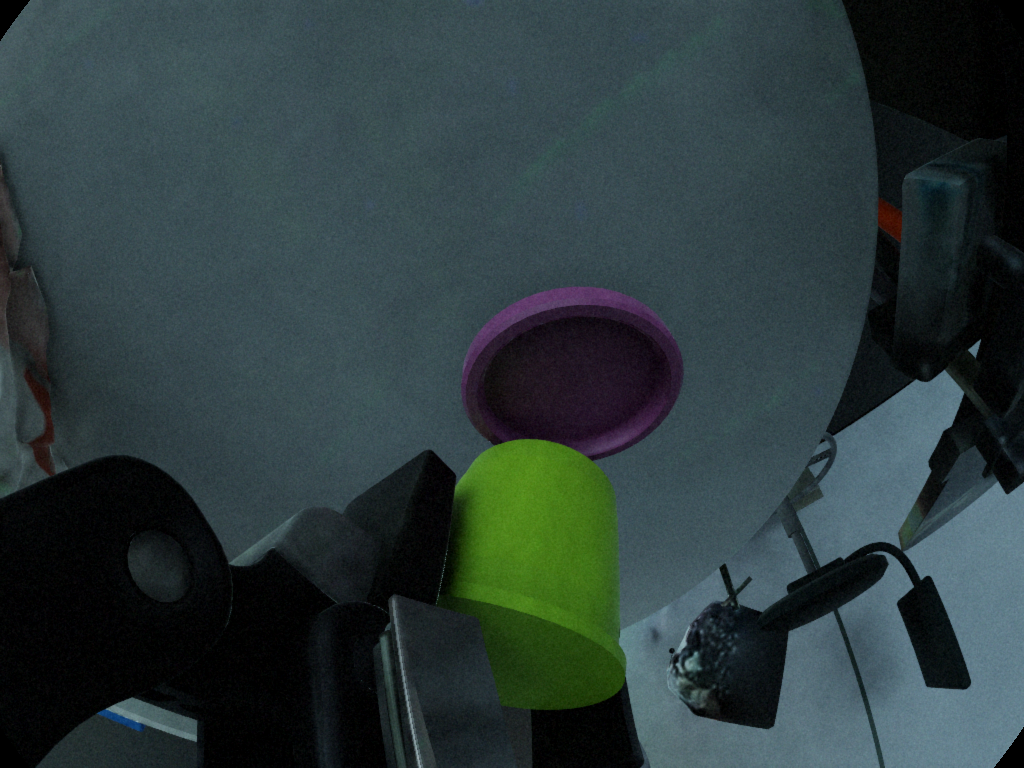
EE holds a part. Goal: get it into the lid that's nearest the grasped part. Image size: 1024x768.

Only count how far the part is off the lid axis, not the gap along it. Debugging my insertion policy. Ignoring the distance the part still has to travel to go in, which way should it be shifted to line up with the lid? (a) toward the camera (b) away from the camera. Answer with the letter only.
a
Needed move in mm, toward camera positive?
23.3 mm
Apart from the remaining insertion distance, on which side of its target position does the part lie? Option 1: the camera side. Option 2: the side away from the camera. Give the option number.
2
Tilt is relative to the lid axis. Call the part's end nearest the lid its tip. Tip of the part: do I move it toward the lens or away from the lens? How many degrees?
Toward the lens, 16°
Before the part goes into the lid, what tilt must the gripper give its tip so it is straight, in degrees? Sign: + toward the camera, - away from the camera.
+16°
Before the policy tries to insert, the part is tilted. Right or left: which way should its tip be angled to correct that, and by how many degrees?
Left, 13 degrees
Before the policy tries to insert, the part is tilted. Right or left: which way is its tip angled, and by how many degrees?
Right, 13 degrees
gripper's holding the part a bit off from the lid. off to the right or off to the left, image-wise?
to the left
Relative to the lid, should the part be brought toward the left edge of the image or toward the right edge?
It should be brought toward the right edge.
